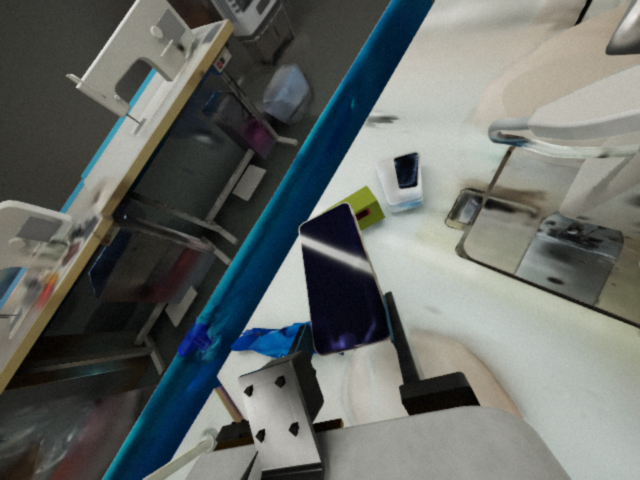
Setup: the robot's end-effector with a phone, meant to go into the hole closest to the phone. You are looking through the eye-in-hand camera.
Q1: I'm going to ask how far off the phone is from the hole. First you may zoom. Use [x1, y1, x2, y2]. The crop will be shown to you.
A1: [150, 130, 410, 390]
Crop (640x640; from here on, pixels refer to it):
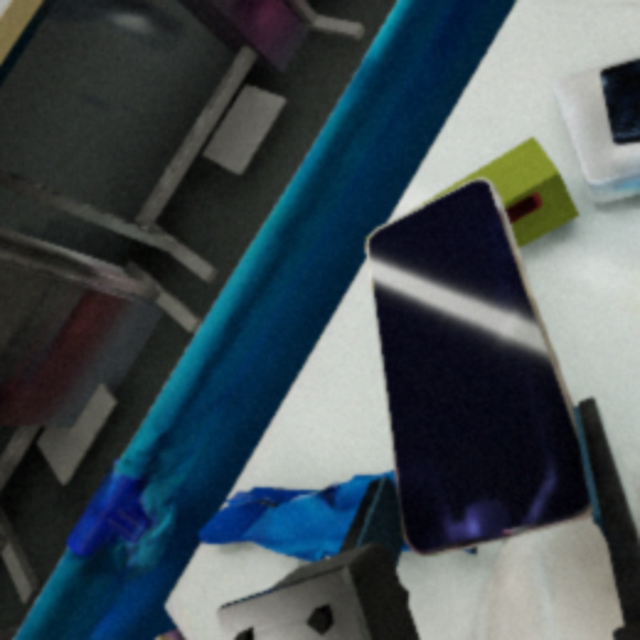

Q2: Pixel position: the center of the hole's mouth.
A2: [478, 233]

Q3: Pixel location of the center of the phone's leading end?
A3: [427, 208]

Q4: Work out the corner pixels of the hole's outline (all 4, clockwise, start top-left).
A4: [420, 259], [532, 194], [539, 207], [429, 269]

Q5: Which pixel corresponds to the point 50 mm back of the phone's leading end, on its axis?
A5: [445, 285]

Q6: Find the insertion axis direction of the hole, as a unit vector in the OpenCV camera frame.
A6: [-0.18, -0.68, 0.71]

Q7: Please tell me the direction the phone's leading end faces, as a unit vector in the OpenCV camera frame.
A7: [-0.16, -0.81, 0.57]

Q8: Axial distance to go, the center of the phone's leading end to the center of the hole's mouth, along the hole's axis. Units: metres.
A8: 0.015 m

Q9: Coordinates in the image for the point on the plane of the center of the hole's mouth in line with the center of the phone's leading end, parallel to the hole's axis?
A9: [421, 193]

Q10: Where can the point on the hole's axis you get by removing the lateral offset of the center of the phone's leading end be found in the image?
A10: [485, 249]

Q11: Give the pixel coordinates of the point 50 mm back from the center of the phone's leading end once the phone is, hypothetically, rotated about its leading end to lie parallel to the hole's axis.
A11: [447, 272]

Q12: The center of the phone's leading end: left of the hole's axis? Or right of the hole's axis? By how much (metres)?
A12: left, 0.022 m

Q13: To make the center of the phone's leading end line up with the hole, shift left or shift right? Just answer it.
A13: right

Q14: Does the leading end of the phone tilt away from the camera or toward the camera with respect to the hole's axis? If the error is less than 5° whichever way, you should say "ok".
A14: toward

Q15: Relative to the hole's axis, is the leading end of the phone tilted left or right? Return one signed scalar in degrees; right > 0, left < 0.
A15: +4

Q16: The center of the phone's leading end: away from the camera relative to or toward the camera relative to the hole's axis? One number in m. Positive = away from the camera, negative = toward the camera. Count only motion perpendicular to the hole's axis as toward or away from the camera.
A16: -0.044

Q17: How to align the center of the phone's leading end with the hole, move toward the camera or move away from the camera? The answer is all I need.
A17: away
